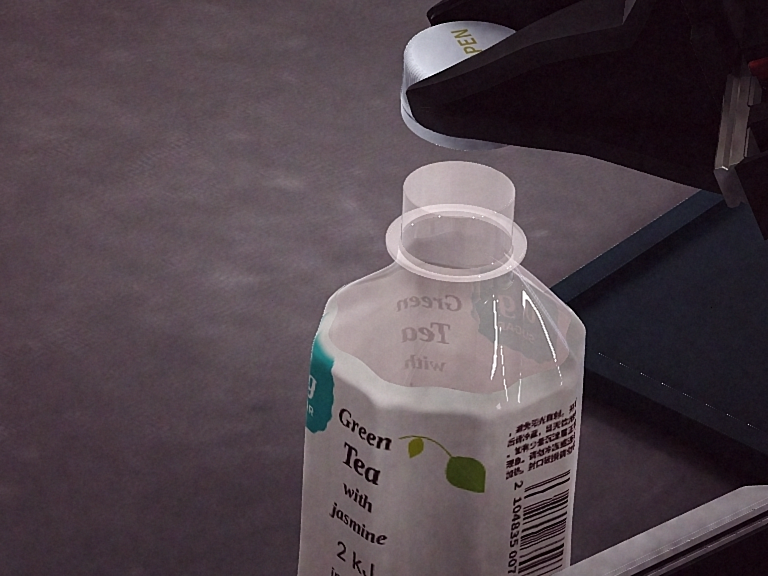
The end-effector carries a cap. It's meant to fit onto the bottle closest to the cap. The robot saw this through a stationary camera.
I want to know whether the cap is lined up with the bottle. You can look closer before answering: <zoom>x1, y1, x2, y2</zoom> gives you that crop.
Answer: <zoom>300, 0, 600, 300</zoom>
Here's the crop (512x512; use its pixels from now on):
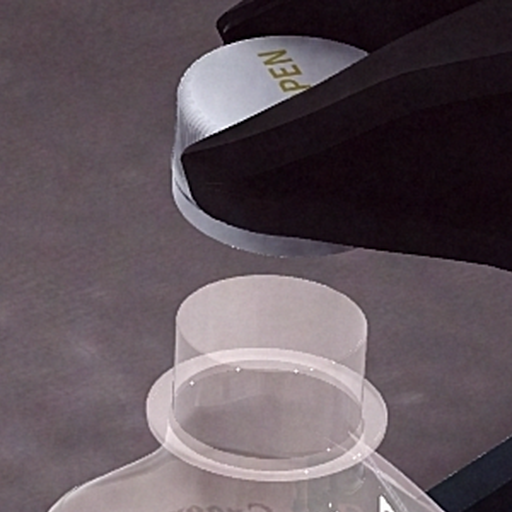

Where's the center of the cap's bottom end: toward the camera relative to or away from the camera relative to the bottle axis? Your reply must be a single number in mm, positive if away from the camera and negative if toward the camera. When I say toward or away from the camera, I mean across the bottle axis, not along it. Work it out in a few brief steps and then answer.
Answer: Lower end at (289, 193), bottle at (272, 321)
Gap along the axis ≈ 14.9 mm
Pushed straight on, it lands at (283, 294)
Its miss has a component of 27.4 px away from the camera
Scale that way ≈ 3.98 px/mm
Offset = 27.4 / 3.98 = 6.9 mm
=> 6.9

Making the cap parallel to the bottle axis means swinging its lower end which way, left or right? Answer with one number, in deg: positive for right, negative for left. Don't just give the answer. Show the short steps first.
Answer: Lower end at (289, 193)
10 mm back along its center line: (294, 127)
If it were straight, that would be at (294, 124)
The difference has a component of 0.2 px right
At about 7.93 px/mm, that's 0.2 / 7.93 = 0.0 mm
Its upper end leans asin(0.0 / 10) = 0° that way
=> 0

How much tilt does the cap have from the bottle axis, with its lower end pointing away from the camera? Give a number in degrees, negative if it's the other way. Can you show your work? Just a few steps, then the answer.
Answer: Lower end at (289, 193)
10 mm back along its center line: (294, 127)
If it were straight, that would be at (294, 124)
The difference has a component of 2.0 px toward the camera
At about 3.81 px/mm, that's 2.0 / 3.81 = 0.5 mm
Its upper end leans asin(0.5 / 10) = 3° that way, so its lower end points away from the camera
=> 3
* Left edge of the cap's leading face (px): (172, 186)
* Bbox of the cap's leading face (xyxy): [172, 131, 406, 258]
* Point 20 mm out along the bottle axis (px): (280, 184)
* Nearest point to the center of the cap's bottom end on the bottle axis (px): (278, 220)
